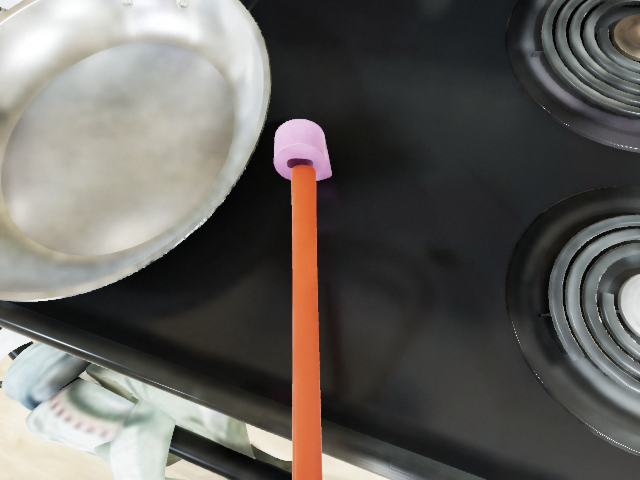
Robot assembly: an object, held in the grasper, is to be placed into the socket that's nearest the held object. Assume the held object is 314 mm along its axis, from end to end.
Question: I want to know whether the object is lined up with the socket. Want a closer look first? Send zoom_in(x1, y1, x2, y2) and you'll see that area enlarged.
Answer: zoom_in(240, 140, 340, 240)
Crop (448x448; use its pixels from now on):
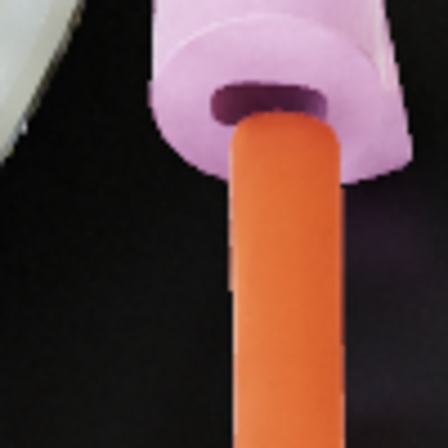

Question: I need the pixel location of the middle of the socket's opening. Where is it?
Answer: (269, 107)

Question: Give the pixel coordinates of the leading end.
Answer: (284, 120)

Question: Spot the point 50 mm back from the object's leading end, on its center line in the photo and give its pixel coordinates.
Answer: (287, 408)

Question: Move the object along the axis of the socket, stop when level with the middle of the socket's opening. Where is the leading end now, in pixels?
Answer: (284, 107)

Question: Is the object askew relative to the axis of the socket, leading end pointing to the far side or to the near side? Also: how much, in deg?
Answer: Near side, 3°

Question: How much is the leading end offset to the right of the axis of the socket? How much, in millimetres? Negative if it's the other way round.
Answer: +2
